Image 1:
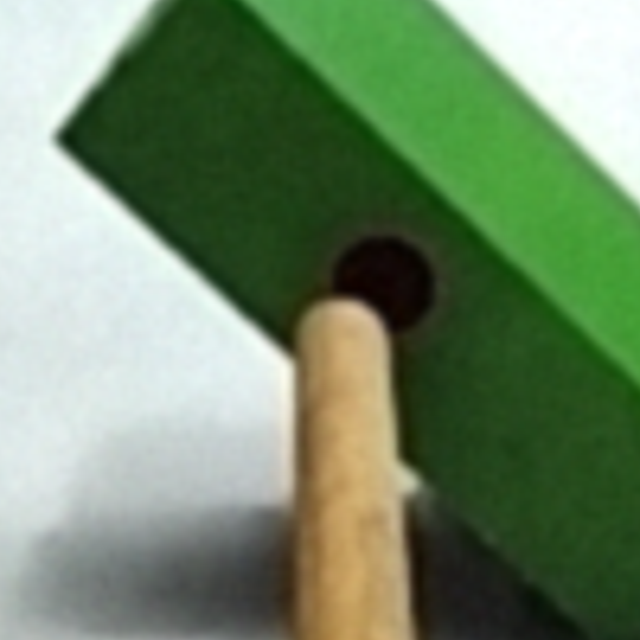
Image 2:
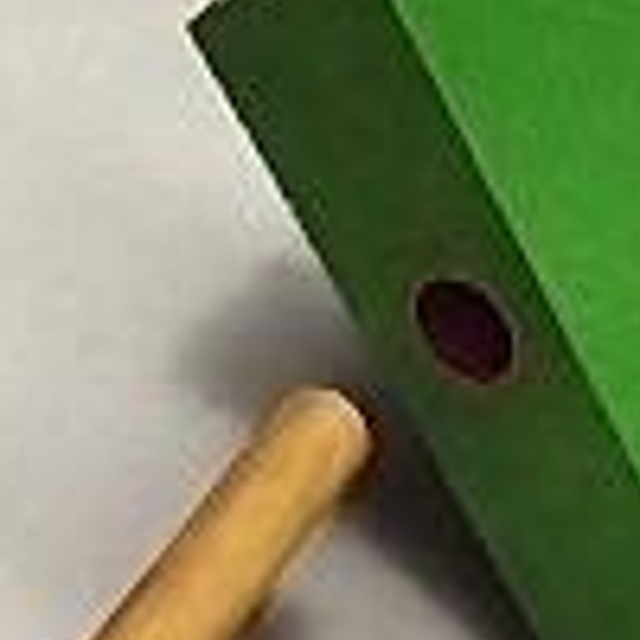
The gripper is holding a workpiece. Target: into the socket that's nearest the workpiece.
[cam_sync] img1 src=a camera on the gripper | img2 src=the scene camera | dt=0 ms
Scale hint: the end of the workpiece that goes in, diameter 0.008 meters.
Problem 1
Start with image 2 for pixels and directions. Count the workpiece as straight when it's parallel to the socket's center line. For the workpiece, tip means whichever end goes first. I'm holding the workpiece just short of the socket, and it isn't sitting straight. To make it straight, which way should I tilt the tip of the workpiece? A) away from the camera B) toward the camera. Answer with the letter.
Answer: B
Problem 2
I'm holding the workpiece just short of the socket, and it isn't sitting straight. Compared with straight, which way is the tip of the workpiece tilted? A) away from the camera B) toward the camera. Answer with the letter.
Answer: A
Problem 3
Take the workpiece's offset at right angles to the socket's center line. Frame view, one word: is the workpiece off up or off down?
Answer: up
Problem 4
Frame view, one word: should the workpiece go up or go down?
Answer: down
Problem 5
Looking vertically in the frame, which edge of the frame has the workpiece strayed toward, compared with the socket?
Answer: The top edge
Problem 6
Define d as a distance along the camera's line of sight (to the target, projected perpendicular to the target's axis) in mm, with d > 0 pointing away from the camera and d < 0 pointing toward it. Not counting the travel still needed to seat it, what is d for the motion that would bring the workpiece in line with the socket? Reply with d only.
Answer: -1
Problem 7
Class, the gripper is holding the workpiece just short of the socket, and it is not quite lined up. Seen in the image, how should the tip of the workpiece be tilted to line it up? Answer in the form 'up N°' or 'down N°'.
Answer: down 7°
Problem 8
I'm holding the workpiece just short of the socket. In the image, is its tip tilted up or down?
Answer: Up
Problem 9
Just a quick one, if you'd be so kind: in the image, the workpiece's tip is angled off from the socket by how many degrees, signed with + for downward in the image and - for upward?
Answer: -7°
